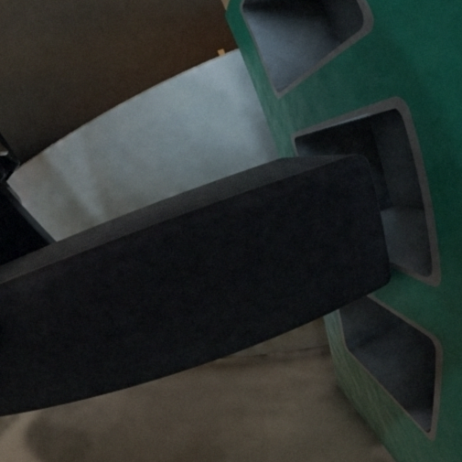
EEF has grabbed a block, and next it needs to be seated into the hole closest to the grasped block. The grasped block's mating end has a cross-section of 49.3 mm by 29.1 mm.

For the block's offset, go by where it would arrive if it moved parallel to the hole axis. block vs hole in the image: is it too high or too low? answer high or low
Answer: low
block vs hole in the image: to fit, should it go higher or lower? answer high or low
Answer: high
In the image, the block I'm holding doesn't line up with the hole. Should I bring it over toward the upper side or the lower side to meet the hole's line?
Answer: upper
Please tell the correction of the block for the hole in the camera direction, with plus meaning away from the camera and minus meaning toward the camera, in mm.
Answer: -11 mm
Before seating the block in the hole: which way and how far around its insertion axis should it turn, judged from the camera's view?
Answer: counterclockwise 2°
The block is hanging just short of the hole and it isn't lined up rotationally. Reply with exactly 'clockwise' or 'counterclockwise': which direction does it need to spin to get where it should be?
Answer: counterclockwise
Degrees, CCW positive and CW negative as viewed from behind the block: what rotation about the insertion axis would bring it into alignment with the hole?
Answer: 2°
